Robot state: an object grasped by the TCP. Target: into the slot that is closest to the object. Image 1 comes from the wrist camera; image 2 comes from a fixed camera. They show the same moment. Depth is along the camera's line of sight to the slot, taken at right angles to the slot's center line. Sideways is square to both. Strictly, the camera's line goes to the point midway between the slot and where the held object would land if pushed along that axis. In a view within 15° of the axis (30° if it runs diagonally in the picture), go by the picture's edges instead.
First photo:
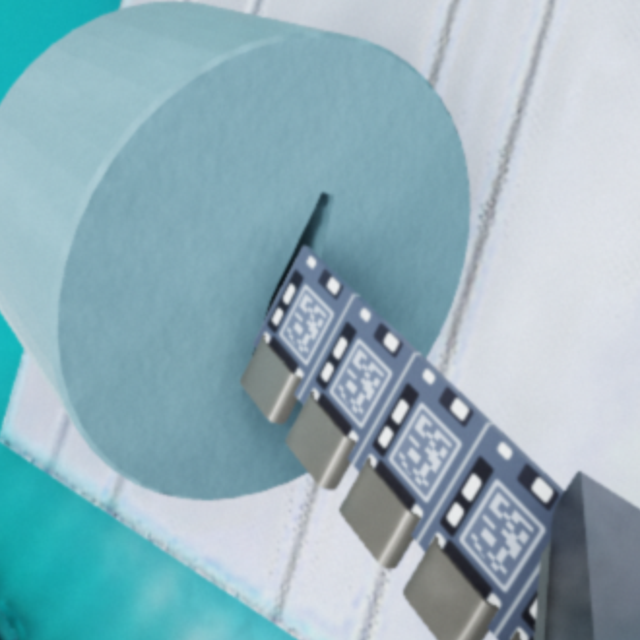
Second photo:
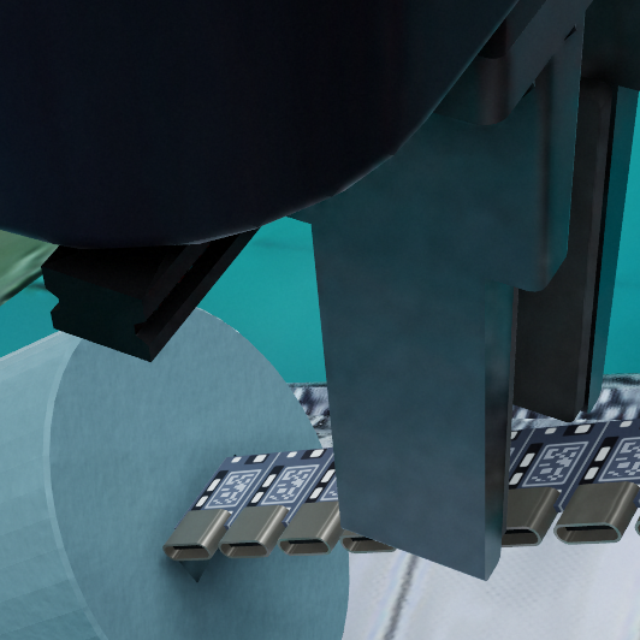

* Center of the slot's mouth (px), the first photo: (300, 277)
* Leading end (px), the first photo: (272, 310)
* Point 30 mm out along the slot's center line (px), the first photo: (460, 384)
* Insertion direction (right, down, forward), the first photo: [-0.59, -0.25, 0.77]
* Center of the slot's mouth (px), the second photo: (211, 511)
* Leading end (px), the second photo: (194, 505)
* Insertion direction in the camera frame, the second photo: [-0.75, 0.23, 0.62]
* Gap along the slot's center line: 1.9 mm
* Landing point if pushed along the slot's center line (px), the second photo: (184, 509)
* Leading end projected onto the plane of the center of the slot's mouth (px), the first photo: (264, 304)
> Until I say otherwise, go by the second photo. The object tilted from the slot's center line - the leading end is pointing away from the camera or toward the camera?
Away
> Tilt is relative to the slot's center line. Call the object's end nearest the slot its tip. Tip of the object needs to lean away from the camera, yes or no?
No
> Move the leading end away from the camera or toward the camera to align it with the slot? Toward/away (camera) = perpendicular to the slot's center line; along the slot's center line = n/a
Away
